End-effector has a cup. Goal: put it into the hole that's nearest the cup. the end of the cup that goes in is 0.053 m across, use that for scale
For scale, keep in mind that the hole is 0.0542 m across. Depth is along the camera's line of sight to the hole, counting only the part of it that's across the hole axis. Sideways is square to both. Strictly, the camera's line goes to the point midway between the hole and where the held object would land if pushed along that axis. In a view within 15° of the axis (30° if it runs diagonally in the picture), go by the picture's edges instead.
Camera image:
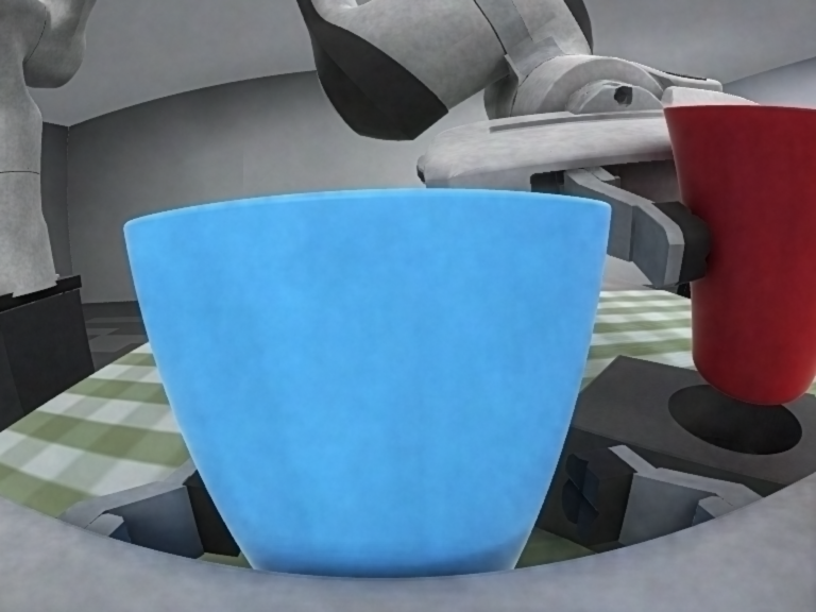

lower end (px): [752, 364]
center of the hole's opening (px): [736, 414]
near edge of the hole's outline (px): [725, 449]
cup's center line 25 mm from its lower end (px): [765, 296]
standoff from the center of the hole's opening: 18.4 mm
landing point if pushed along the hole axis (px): [740, 413]
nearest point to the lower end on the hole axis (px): [748, 364]

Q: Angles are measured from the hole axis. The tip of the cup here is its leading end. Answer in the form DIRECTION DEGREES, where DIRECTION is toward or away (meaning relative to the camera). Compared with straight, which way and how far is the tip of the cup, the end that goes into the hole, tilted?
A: away 15

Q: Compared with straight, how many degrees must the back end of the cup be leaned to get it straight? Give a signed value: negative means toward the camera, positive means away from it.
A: +15°
